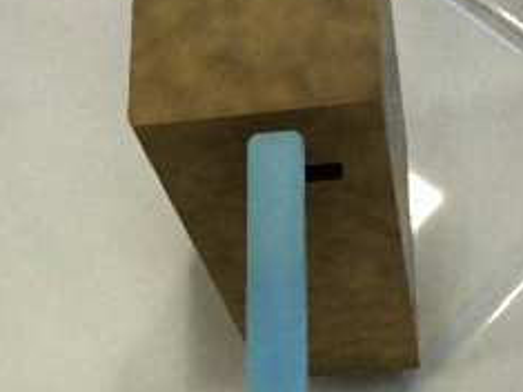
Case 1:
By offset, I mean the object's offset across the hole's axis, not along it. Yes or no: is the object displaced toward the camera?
Yes
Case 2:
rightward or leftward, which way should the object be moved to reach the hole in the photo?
rightward
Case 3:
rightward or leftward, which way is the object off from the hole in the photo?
leftward
